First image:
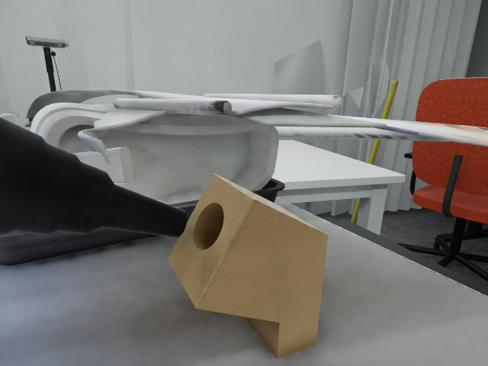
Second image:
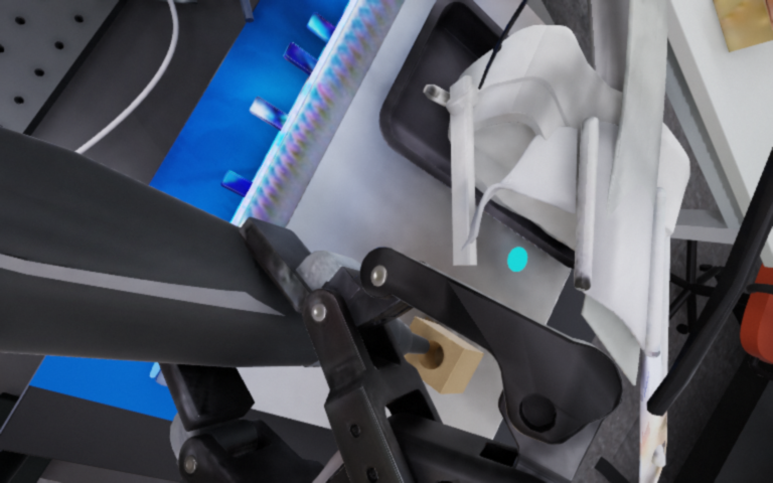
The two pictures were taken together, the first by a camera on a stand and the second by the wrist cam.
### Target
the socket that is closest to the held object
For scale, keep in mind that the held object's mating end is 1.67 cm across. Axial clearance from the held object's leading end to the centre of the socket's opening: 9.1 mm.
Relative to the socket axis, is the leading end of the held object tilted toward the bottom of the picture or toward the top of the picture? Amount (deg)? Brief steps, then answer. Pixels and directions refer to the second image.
Leading end at (422, 346)
50 mm back along its center line: (377, 334)
If it were straight, that would be at (382, 337)
The difference has a component of 2.1 px toward the top of the picture
At about 1.96 px/mm, that's 2.1 / 1.96 = 1.1 mm
Its rear end leans asin(1.1 / 50) = 1° that way, so its leading end points toward the bottom of the picture
Answer: Down, 1°

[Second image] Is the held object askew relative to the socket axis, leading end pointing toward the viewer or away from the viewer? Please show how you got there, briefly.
If it were straight, the held object would be seen about 25° from end-on
It's seen about 29° from end-on
Its rear end leans 29 - 25 = 4° away from the viewer, so its leading end points toward the viewer
Answer: Toward

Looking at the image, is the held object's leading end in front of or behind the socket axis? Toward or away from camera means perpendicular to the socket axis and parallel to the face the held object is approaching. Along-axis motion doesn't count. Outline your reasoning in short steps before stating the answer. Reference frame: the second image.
The second image: leading end at (422, 346), socket at (430, 354)
The first image: leading end at (179, 223), socket at (208, 225)
Let g be the gap along the axis, d the offset away from the second image's camera, and s the offset downward in the second image
s ≈ -4.4 mm
In the second image it looks 5.6 mm out along the axis: 0.4 g + 0.92 d + 0.02 s = 5.6
In the first image it looks 9.8 mm out along the axis: 0.85 g - 0.08 d - 0.53 s = 9.8
Solving: g = 9.0 mm, d = 2.3 mm
Answer: Behind
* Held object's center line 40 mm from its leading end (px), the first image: (57, 192)
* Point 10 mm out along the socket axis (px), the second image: (424, 353)
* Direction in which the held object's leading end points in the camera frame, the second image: [0.56, 0.34, 0.76]
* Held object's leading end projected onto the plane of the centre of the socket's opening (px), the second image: (428, 347)
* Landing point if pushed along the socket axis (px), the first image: (199, 230)

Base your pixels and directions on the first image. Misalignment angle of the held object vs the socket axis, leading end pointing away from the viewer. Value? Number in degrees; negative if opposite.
-1

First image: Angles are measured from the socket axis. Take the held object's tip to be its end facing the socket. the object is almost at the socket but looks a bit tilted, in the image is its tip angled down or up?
its tip is angled up.

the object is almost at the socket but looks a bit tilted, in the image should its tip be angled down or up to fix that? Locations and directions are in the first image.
its tip should be angled down.
